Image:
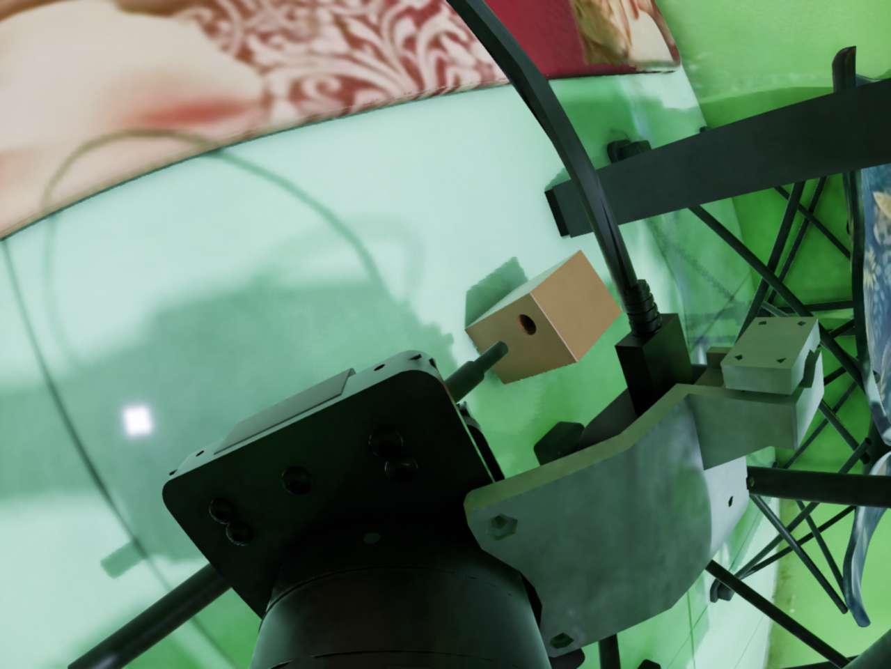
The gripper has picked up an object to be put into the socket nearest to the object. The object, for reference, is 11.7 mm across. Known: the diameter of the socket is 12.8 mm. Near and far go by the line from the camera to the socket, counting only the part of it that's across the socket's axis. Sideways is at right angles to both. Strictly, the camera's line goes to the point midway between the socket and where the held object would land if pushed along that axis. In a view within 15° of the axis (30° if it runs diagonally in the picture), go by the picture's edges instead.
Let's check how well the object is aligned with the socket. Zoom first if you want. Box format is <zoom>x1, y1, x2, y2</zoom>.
<zoom>450, 300, 560, 410</zoom>
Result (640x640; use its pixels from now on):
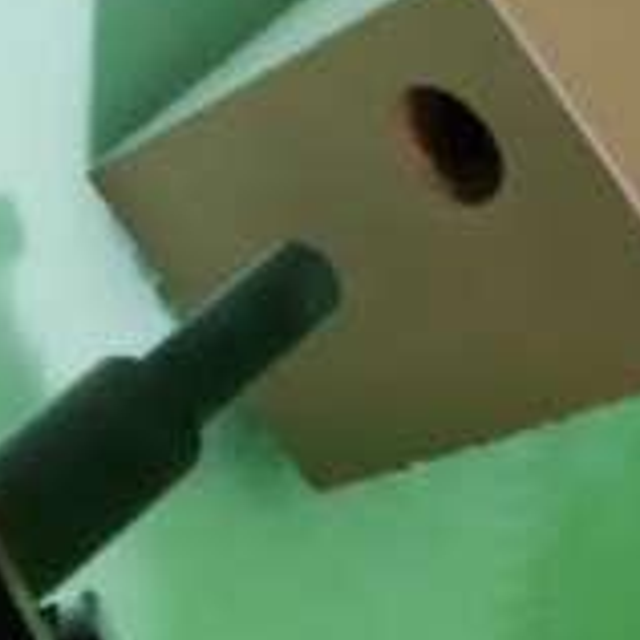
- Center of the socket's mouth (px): [445, 146]
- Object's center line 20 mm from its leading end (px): [168, 396]
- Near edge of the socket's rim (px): [479, 116]
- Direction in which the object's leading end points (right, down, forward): [0.66, -0.48, 0.58]
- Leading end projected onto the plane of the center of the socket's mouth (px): [460, 141]
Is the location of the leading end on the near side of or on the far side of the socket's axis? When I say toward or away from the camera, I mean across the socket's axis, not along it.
Near side
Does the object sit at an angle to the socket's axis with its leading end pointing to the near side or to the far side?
Far side
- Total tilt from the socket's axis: 6°
